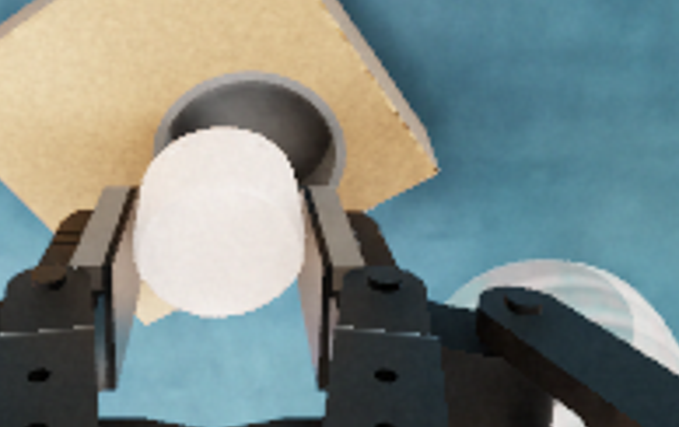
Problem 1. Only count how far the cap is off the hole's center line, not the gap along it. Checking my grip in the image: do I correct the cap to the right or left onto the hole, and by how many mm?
Right, 5.7 mm

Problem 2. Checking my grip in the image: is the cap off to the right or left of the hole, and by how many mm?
Left, 5.7 mm

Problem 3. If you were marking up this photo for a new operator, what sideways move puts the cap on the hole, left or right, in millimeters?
Right, 5.7 mm

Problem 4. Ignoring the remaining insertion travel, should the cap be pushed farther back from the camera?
No.

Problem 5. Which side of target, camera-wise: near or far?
Far.

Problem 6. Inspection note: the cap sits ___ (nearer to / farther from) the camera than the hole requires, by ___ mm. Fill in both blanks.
Farther from, 3.0 mm

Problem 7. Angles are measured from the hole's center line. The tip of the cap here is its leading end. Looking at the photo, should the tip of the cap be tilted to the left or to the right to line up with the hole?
To the right.
